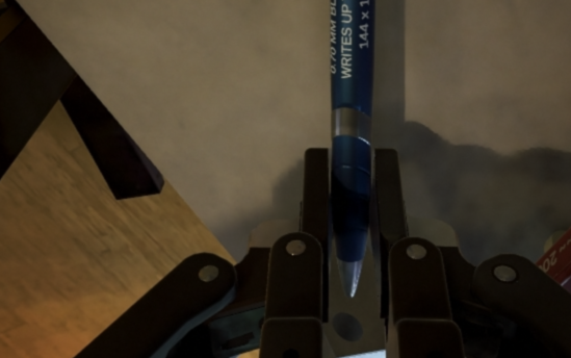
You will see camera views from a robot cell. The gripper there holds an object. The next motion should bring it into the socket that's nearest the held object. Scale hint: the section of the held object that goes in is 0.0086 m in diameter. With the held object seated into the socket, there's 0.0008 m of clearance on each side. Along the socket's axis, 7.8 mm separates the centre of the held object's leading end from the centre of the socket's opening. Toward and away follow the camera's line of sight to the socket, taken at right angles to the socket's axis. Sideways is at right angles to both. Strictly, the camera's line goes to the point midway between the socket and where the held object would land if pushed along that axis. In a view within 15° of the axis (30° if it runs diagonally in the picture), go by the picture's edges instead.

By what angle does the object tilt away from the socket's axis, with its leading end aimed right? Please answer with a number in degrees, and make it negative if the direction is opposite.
+26.4
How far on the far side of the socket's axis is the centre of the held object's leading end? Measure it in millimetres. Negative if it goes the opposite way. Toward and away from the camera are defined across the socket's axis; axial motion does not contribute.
+3.1
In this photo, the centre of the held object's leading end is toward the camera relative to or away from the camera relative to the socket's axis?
Away
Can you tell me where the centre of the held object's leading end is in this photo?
(349,295)
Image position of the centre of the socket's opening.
(347,326)
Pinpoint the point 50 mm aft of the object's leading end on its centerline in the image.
(351,145)
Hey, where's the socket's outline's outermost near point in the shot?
(340,336)
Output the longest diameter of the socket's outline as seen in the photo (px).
35 px
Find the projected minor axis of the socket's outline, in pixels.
24 px
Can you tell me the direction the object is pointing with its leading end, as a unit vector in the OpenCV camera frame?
[0.01, 0.89, 0.45]
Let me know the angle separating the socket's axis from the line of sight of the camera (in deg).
46.1 degrees
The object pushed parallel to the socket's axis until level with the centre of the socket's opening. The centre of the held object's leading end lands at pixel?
(338,310)
